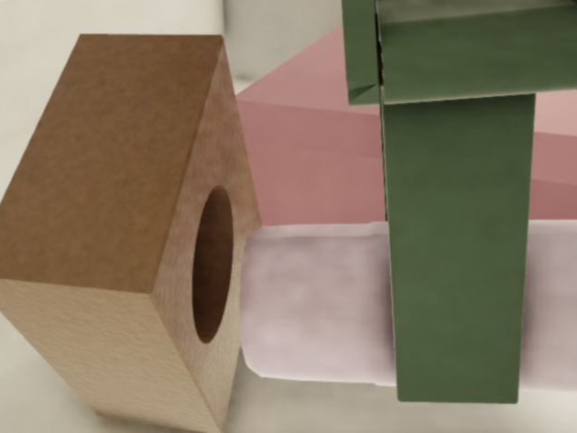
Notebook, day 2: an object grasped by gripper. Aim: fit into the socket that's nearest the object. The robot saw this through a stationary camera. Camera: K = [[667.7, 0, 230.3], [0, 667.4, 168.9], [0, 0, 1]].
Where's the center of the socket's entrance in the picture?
[214, 263]

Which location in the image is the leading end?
[251, 300]

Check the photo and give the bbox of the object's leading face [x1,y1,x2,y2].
[238, 231, 261, 372]

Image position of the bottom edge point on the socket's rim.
[207, 343]

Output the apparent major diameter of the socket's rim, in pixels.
160 px

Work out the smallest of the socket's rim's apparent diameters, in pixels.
39 px

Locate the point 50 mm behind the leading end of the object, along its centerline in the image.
[463, 302]

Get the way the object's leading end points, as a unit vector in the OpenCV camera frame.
[-0.98, 0.03, 0.20]

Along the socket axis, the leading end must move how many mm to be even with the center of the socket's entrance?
9.2 mm

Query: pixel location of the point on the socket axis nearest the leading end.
[251, 266]

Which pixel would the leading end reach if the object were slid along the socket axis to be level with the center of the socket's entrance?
[215, 296]

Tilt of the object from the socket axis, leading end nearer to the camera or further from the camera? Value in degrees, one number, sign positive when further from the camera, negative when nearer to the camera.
-1.2

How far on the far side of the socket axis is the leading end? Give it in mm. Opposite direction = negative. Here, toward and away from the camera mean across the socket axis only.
3.7

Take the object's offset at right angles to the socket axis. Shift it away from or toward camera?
Toward

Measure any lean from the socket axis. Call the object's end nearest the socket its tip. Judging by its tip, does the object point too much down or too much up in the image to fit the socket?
down

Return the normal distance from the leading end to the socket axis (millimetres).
9.0 mm
